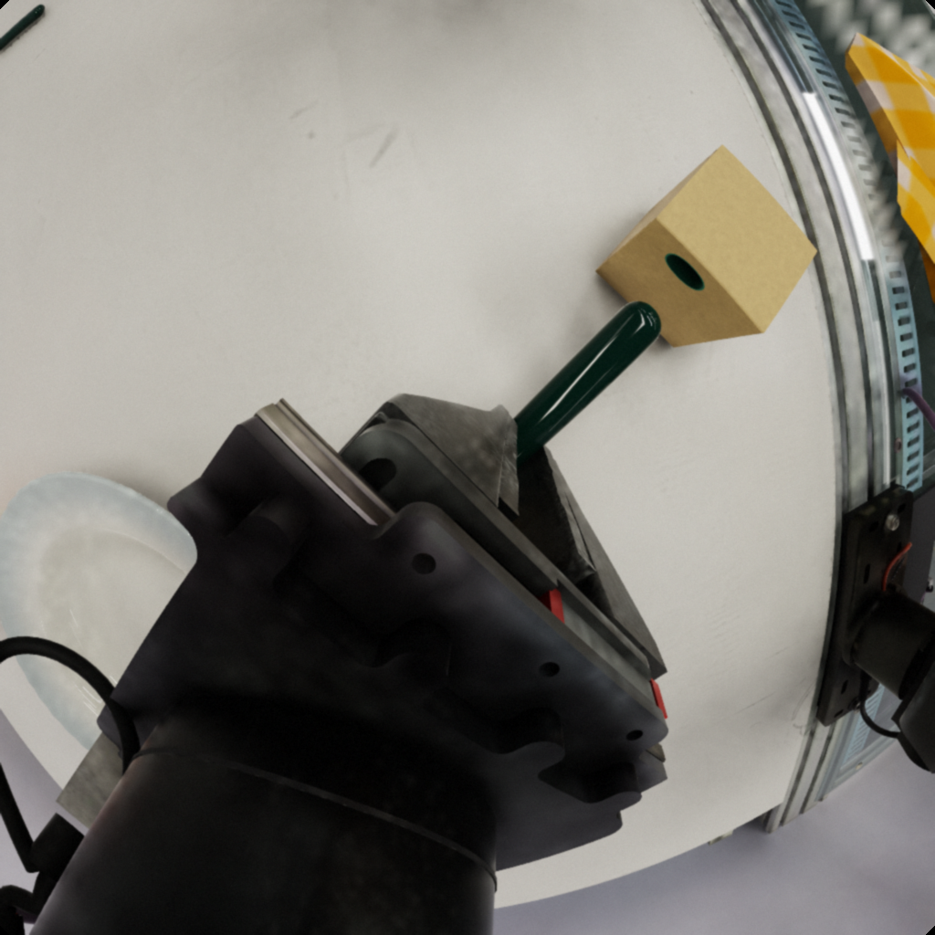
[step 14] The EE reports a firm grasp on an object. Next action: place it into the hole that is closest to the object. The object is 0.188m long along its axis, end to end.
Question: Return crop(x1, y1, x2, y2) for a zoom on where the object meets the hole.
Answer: crop(540, 210, 790, 460)
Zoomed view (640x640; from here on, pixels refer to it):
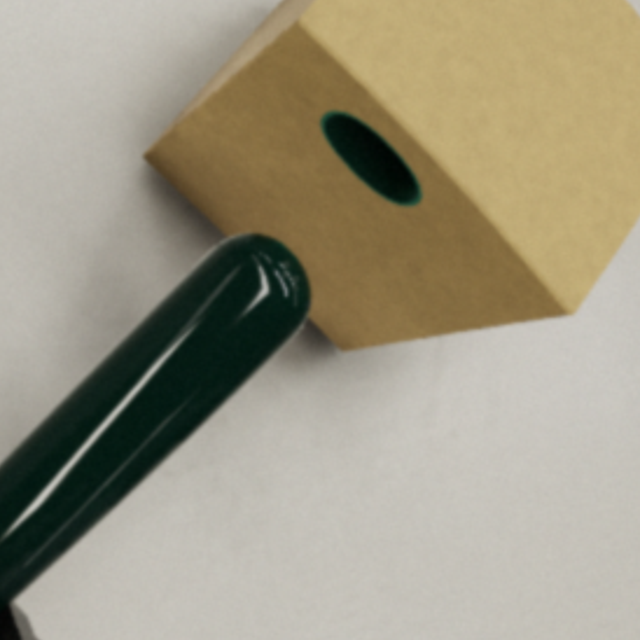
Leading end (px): [289, 256]
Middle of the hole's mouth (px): [371, 159]
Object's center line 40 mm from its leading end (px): [60, 480]
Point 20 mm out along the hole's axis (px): [284, 264]
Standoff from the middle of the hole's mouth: 20.0 mm
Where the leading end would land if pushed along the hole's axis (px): [377, 149]
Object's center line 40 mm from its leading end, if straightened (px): [84, 501]

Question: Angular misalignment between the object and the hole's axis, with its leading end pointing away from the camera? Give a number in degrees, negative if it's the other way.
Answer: -1

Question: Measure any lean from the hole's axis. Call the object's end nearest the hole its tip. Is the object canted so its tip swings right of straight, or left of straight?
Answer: Right

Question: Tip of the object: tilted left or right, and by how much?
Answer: Right by 5°

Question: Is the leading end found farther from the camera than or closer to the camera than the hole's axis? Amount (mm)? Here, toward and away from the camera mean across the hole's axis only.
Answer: Closer, 3.0 mm
